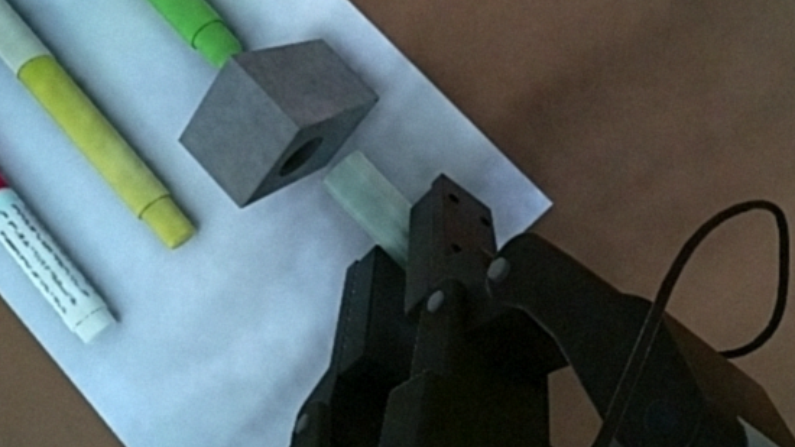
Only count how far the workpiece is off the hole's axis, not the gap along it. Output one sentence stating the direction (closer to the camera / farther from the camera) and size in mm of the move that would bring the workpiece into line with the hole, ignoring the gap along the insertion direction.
Move it 9 mm closer to the camera.
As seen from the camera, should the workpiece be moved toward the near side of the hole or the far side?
near
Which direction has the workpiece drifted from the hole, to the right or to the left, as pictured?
It has drifted to the right.
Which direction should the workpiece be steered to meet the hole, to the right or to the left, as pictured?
It should be steered to the left.
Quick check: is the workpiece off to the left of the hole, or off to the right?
It's off to the right.
